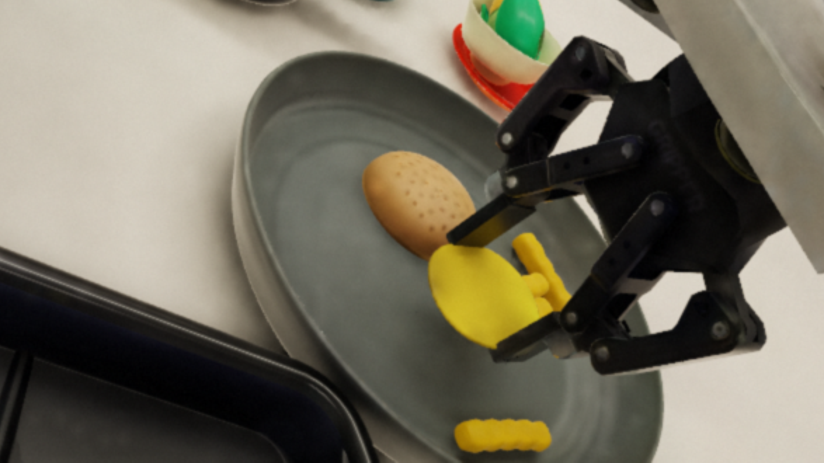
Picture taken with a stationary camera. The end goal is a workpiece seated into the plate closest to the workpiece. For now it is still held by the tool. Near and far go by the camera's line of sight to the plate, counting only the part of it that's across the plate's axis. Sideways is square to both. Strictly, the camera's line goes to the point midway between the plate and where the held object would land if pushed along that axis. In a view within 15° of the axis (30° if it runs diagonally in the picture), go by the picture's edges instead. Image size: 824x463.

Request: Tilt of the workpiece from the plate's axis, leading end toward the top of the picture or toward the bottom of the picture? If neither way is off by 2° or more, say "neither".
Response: up

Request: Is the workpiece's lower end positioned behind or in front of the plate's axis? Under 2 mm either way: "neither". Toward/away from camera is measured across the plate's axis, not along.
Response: in front

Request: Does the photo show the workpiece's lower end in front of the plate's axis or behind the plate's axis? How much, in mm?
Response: 25.5 mm in front

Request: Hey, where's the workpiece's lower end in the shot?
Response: (483, 296)

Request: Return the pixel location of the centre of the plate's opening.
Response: (475, 248)

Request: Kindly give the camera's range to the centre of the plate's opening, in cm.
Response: 42.9 cm

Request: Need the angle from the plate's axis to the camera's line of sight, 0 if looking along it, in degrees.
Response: 59.8

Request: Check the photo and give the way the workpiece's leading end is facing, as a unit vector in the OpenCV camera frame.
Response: [-0.64, 0.54, 0.55]

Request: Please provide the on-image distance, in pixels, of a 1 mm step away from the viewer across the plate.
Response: 1.1

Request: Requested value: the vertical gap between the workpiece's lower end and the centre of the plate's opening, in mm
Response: 1.9

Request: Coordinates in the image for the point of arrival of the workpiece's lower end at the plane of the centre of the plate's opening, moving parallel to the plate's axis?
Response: (480, 298)

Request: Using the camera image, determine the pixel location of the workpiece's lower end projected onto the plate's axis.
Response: (478, 246)
